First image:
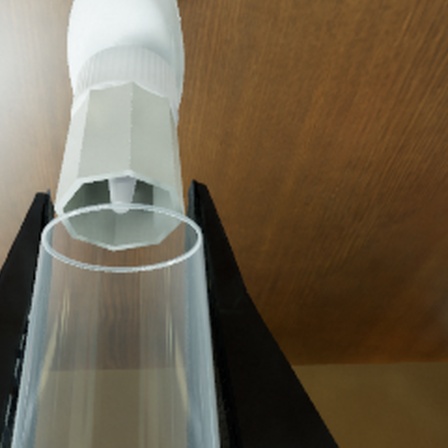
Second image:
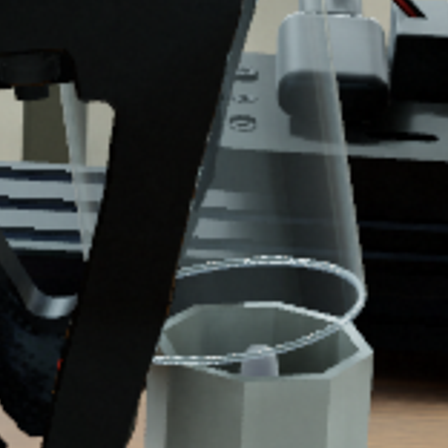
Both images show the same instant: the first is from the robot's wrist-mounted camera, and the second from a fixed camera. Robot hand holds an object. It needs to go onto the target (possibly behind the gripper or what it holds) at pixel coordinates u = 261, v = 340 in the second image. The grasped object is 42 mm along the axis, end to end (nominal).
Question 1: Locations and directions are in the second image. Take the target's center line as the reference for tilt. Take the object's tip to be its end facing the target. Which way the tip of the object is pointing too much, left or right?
It points too much to the right.
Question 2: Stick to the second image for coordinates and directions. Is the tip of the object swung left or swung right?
It's swung right.
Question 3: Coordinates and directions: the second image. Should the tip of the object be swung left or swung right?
It should be swung left.
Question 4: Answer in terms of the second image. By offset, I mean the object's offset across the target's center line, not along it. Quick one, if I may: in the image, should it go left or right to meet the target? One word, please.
right
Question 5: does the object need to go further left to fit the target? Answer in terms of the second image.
no
